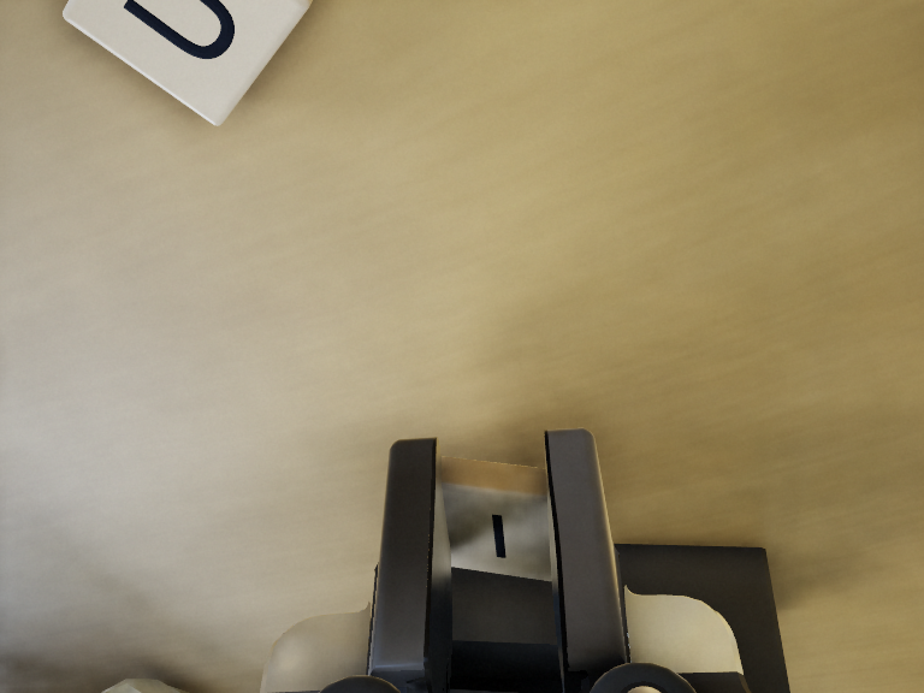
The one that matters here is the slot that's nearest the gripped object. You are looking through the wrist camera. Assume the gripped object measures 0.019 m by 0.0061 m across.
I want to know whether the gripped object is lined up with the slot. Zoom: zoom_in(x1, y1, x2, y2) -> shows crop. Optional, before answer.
zoom_in(370, 393, 670, 693)
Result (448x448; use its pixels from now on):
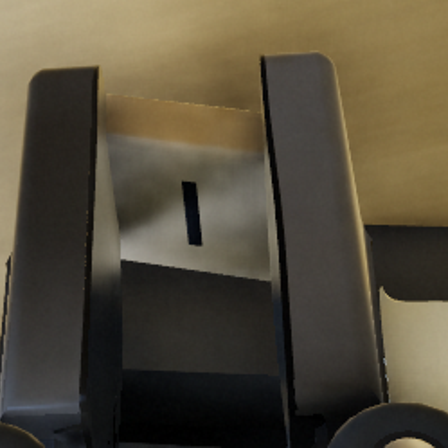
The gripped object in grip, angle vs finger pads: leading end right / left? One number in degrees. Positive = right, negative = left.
0
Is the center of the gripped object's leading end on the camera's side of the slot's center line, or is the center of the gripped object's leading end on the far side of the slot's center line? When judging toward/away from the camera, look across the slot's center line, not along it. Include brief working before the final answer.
Leading end at (204, 250), slot at (187, 408)
Gap along the axis ≈ 12.5 mm
Pushed straight in, it lands at (211, 317)
Its miss has a component of 87.5 px away from the camera
Scale that way ≈ 8.54 px/mm
Offset = 87.5 / 8.54 = 10.2 mm
Final answer: far side
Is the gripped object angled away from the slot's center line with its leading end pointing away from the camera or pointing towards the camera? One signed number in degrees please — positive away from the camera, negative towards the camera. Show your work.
If it were straight, the gripped object would be seen about 35° from end-on
It's seen about 37° from end-on
Its back end leans 37 - 35 = 2° away from the camera, so its leading end points towards the camera
Final answer: -2
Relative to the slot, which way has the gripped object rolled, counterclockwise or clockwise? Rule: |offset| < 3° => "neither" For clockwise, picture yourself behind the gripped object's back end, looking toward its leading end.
clockwise
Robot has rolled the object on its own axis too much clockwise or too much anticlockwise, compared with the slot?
clockwise
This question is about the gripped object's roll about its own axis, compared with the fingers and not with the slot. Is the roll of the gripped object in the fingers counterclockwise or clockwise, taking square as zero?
clockwise
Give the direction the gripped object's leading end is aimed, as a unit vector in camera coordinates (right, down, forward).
[0.09, 0.77, 0.63]
